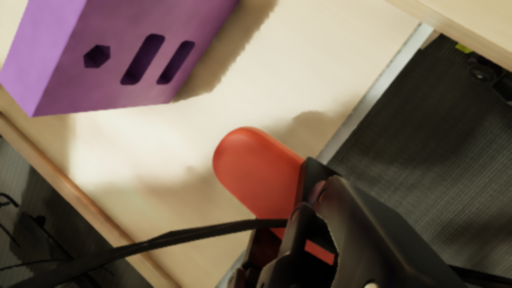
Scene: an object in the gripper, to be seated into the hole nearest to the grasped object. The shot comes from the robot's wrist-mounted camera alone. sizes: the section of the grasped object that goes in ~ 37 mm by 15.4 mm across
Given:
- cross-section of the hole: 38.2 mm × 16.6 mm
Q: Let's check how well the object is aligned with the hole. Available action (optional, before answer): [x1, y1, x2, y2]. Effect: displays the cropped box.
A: [50, 0, 320, 270]
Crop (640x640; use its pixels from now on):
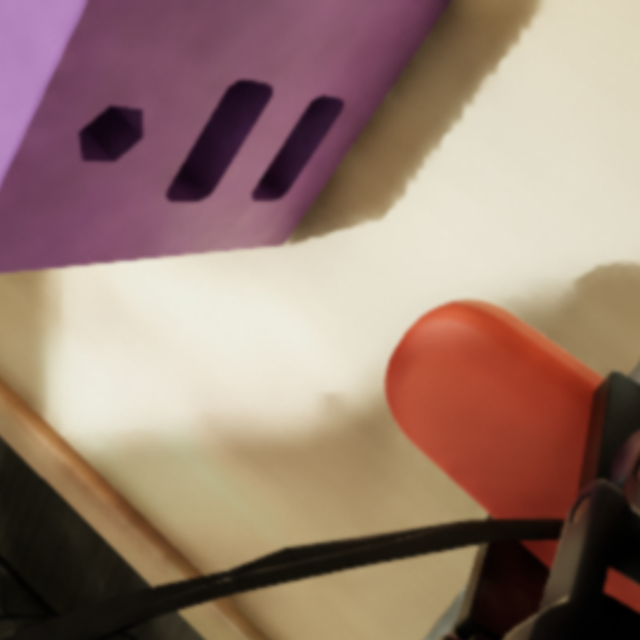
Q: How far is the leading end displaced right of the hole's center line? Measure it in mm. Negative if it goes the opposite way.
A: +0.4
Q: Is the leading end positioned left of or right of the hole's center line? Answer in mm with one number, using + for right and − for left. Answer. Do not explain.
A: +0.4
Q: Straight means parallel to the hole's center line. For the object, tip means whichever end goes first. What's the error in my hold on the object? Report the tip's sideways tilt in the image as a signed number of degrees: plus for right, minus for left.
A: -7°
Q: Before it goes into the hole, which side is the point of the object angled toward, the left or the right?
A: It's angled toward the left.
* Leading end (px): (408, 336)
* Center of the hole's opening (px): (219, 144)
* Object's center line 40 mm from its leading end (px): (541, 443)
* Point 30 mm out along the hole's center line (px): (297, 225)
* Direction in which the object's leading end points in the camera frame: [-0.78, -0.61, 0.15]
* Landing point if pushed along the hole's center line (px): (220, 142)
